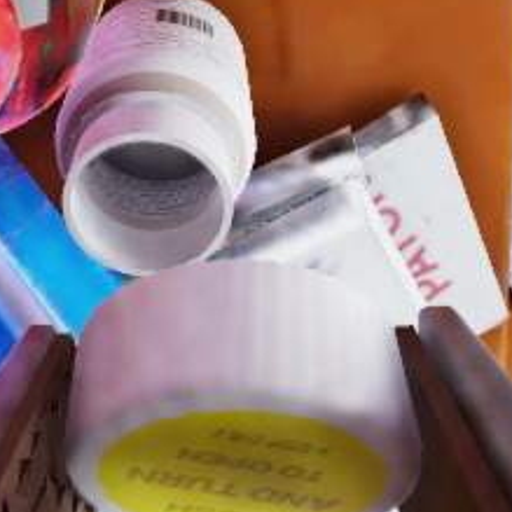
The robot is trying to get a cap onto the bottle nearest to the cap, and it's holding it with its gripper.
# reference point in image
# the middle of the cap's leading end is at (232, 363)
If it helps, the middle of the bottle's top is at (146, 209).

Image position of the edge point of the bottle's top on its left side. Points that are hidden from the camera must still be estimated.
(62, 206)
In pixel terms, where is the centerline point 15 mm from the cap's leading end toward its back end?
(237, 483)
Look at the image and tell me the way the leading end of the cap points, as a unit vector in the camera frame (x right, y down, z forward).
[0.07, -0.71, 0.70]
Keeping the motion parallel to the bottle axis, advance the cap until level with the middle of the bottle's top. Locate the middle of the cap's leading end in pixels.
(222, 175)
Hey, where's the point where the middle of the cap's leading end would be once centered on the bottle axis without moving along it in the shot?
(124, 399)
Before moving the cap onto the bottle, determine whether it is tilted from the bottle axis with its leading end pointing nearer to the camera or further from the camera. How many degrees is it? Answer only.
Nearer, 11 deg
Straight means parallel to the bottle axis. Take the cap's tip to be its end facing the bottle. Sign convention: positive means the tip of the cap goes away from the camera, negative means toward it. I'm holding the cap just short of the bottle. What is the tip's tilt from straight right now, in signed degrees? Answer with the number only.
-11
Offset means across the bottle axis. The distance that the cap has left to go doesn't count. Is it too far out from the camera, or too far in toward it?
Too far in toward the camera, 8 mm.
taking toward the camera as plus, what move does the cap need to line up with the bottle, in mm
-8 mm
